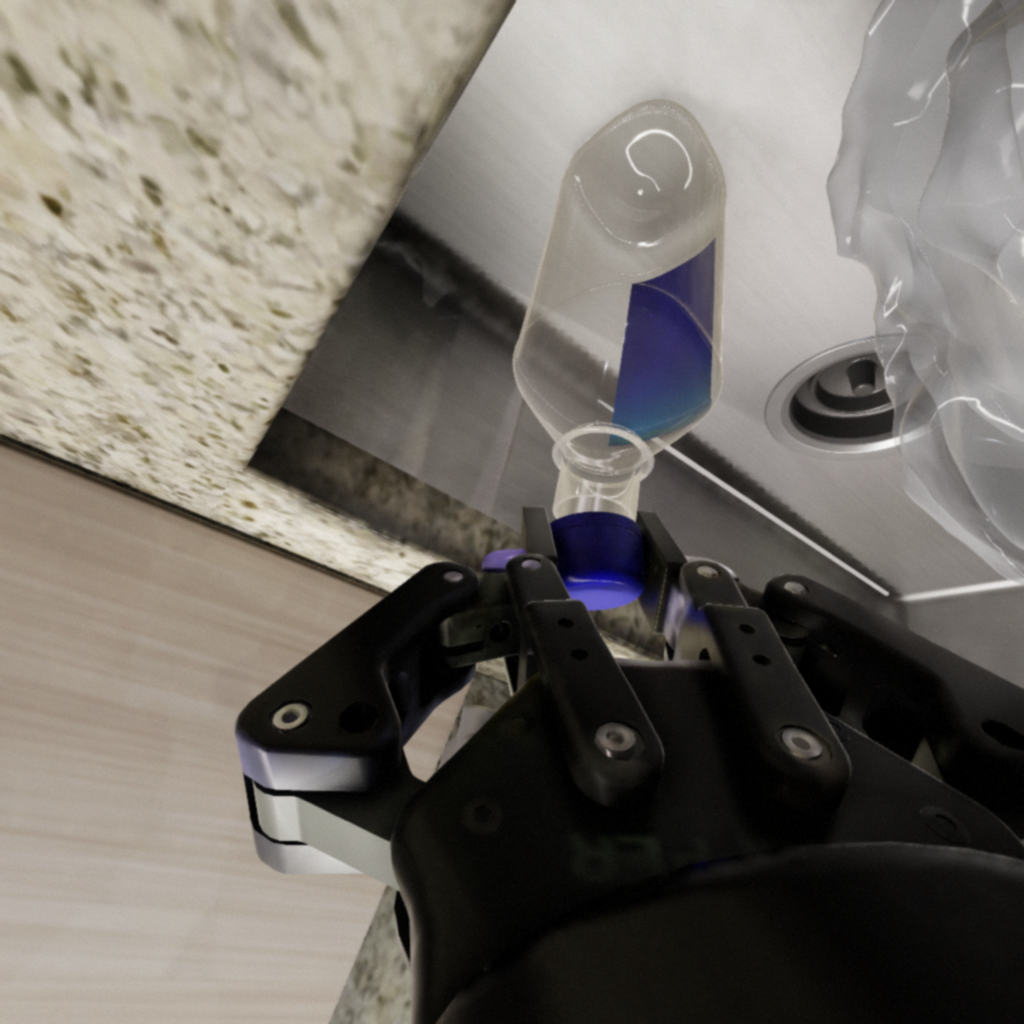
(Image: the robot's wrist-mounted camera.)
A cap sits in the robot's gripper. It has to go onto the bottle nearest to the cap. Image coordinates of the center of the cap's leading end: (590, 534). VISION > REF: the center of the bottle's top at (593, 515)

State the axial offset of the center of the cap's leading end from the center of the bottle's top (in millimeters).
5 mm

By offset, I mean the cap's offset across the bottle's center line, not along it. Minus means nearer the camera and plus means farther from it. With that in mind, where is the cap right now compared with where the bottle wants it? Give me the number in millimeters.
+3 mm

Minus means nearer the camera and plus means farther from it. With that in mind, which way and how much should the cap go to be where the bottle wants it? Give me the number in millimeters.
-3 mm

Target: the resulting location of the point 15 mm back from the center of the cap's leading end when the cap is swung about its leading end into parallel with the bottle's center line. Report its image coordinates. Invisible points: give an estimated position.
(583, 580)

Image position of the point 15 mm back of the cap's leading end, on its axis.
(593, 581)

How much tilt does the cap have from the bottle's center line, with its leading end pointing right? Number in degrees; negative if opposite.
-11

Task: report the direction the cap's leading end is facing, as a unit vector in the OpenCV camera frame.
[0.01, -0.87, 0.49]
